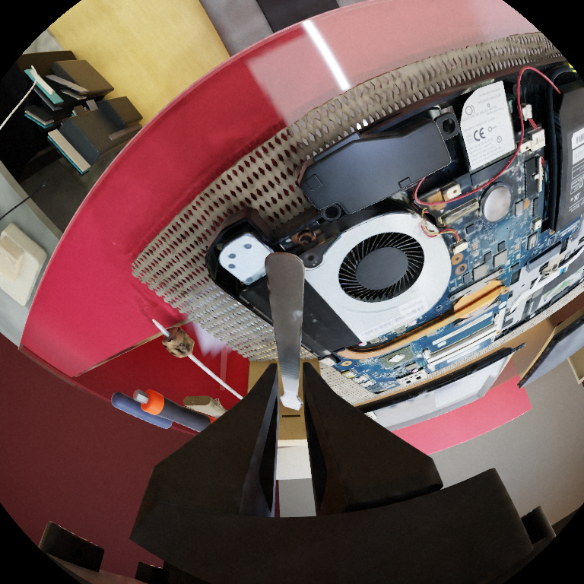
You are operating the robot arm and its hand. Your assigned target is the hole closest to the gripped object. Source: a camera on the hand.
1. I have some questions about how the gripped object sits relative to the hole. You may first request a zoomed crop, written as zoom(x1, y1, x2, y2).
zoom(250, 350, 350, 450)
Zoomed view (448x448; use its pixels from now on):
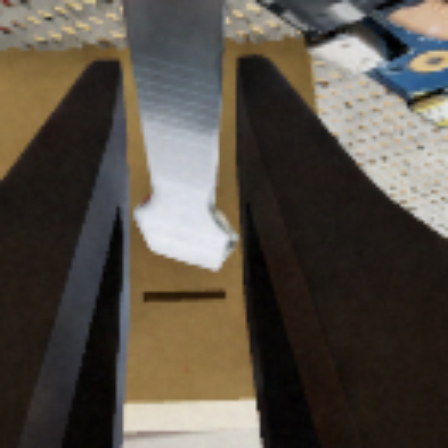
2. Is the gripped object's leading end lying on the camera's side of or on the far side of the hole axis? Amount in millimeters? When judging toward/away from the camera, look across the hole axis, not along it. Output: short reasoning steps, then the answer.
Leading end at (185, 260), hole at (183, 296)
Gap along the axis ≈ 19.8 mm
Pushed straight in, it lands at (187, 295)
Its miss has a component of 0.5 px away from the camera
Scale that way ≈ 5.76 px/mm
Offset = 0.5 / 5.76 = 0.1 mm
Final answer: far side, 0.1 mm
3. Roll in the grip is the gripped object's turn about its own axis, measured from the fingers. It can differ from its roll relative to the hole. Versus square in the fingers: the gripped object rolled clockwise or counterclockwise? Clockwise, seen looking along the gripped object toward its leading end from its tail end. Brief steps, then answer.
Across its leading end, its midline runs from (152, 251) to (218, 268)
Square in the fingers, that would run from (151, 261) to (220, 258)
So it's rolled about 18° clockwise
Final answer: clockwise
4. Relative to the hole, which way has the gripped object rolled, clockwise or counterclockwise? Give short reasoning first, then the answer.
Across its leading end, its midline runs from (152, 251) to (218, 268)
Matched to the hole, that would run from (151, 261) to (220, 258)
So it's rolled about 18° clockwise
Final answer: clockwise
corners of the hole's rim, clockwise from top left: (141, 292), (225, 289), (226, 299), (141, 301)
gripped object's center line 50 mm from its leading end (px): (177, 123)
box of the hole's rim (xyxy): [141, 289, 226, 301]
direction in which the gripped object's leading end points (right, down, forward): [0.02, 0.69, 0.72]
